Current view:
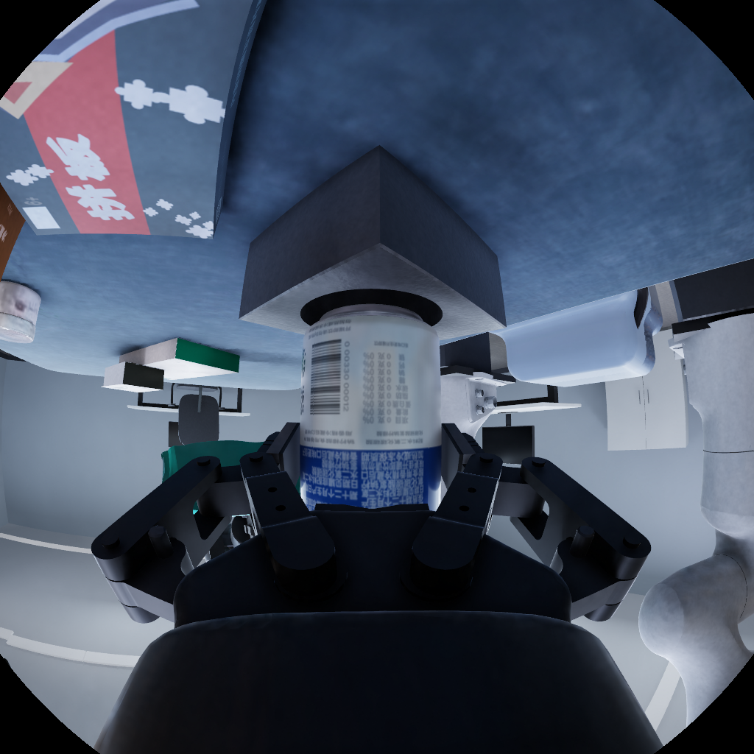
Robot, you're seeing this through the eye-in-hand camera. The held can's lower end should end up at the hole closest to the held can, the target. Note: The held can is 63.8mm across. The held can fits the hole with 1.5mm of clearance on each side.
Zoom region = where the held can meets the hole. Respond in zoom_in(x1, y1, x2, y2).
zoom_in(210, 180, 520, 490)
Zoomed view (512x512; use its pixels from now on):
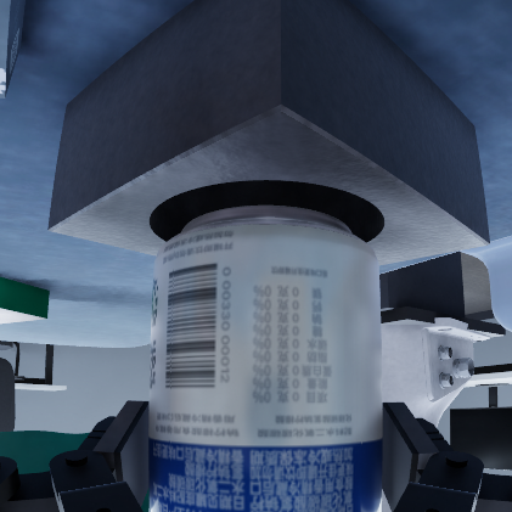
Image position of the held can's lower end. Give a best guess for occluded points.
[266, 234]
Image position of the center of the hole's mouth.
[266, 228]
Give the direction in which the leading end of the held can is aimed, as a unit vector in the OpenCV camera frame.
[0.00, -0.99, 0.15]
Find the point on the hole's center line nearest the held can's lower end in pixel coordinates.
[266, 231]
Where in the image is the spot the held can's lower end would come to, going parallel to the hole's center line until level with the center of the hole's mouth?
[266, 231]
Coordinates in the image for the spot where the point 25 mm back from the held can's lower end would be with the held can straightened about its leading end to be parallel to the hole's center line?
[266, 319]
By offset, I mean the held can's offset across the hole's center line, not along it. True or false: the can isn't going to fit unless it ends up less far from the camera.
True
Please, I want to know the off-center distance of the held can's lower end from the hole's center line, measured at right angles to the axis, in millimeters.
2.7
